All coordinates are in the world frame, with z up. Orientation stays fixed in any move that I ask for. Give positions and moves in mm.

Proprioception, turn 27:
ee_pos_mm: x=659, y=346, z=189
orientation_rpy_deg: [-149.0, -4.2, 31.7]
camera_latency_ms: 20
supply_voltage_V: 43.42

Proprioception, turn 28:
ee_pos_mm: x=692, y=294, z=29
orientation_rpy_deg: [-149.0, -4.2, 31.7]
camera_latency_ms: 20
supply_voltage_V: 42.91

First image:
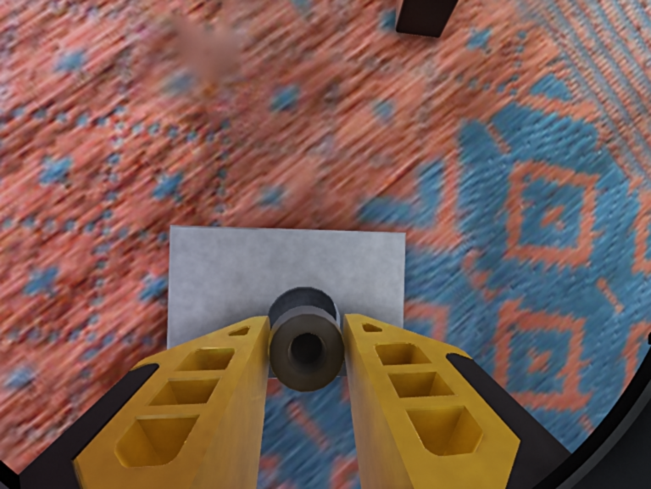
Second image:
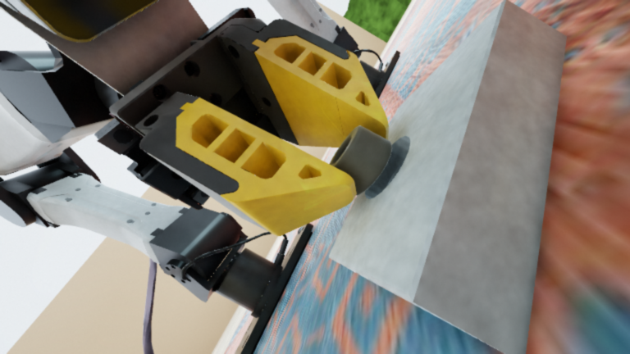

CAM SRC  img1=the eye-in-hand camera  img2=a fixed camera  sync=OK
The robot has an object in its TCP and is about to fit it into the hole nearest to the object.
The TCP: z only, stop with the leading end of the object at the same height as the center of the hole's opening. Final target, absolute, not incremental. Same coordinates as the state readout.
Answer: x=692, y=294, z=26
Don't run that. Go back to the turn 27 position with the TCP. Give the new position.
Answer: x=659, y=346, z=189
